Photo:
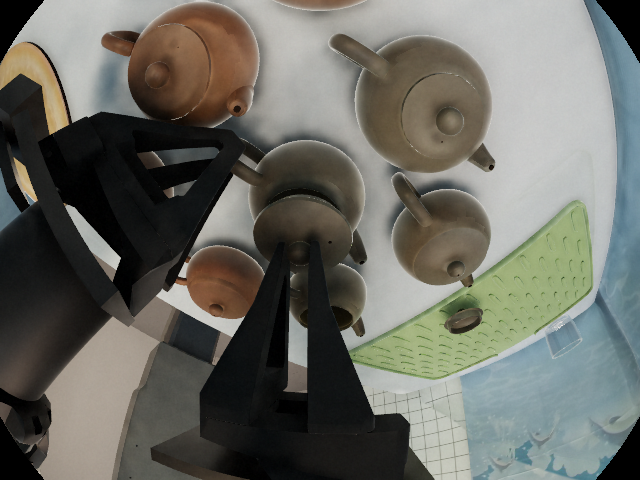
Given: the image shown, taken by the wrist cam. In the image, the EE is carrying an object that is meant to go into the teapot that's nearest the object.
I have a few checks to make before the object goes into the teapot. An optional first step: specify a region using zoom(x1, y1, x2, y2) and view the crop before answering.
zoom(240, 140, 390, 290)
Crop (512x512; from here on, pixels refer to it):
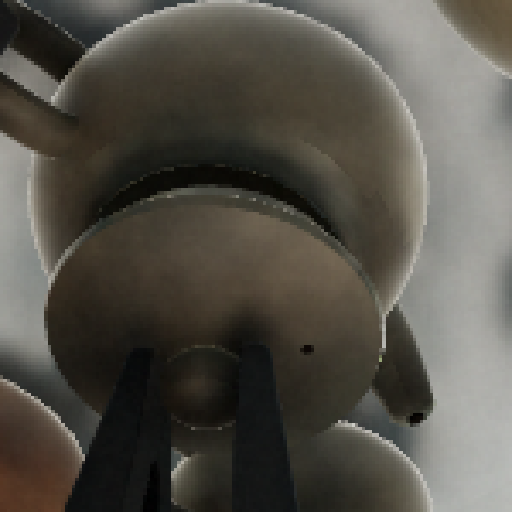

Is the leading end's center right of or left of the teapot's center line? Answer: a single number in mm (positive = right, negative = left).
1.0

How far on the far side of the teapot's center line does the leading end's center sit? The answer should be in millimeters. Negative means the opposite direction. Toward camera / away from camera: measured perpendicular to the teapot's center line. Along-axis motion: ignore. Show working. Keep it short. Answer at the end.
Leading end at [217, 299], teapot at [214, 283]
Gap along the axis ≈ 8.9 mm
Pushed straight in, it lands at [222, 265]
Its miss has a component of 18.6 px closer to the camera
Scale that way ≈ 4.73 px/mm
Offset = 18.6 / 4.73 = 3.9 mm
Final answer: -3.9

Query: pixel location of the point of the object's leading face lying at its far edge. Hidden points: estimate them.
[204, 392]

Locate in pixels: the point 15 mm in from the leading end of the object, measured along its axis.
[208, 366]

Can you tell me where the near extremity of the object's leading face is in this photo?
[235, 185]

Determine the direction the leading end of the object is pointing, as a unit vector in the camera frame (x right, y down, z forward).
[0.04, -0.68, 0.73]
